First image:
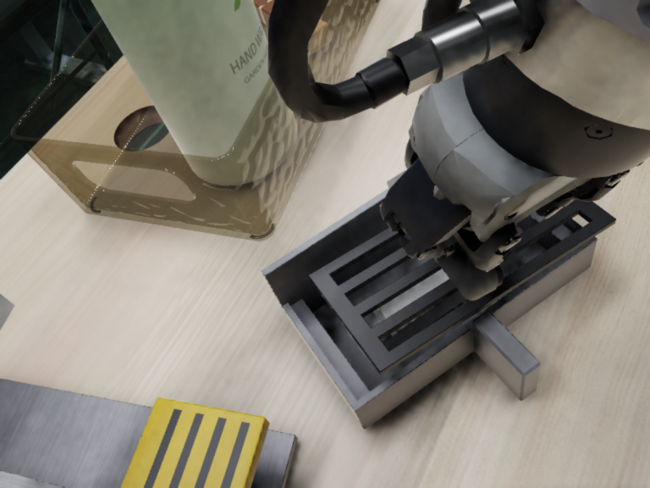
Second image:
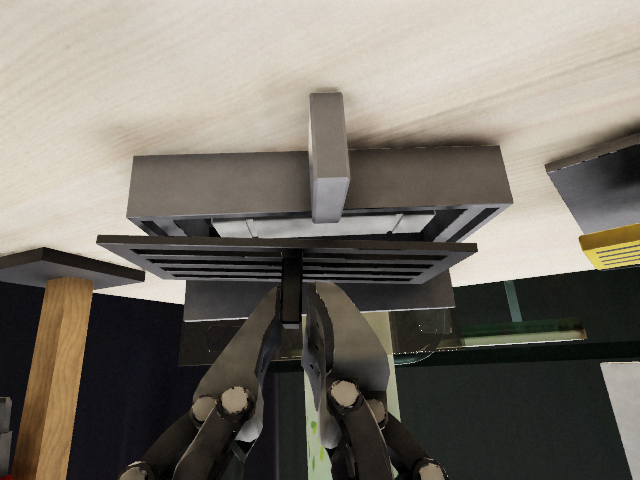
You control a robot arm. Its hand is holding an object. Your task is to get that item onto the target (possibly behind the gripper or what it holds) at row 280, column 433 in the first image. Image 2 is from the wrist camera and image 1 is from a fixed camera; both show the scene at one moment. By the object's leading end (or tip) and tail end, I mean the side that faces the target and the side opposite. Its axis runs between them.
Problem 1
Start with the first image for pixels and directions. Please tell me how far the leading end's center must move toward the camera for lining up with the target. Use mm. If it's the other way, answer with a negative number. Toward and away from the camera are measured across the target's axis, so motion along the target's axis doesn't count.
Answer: 5.4
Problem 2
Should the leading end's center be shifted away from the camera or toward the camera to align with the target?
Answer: Toward
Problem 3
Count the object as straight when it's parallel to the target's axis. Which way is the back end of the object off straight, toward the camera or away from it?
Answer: Away from the camera, by 3°.
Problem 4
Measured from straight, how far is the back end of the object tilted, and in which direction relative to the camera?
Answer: 3°, away from the camera
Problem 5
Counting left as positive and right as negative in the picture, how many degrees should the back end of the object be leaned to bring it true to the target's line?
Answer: 3°
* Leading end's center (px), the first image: [459, 251]
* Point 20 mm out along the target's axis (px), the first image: [430, 258]
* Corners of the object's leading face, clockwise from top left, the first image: [309, 279], [521, 153], [615, 223], [380, 375]
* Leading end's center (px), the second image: [293, 260]
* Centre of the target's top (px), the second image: [324, 228]
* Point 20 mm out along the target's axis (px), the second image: [327, 272]
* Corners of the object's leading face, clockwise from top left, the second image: [97, 234], [477, 242], [421, 277], [164, 273]
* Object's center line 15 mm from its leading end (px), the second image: [292, 295]
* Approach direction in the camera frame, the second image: [-0.06, -0.95, 0.31]
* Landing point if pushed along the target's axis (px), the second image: [292, 227]
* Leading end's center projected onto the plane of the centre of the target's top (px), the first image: [460, 268]
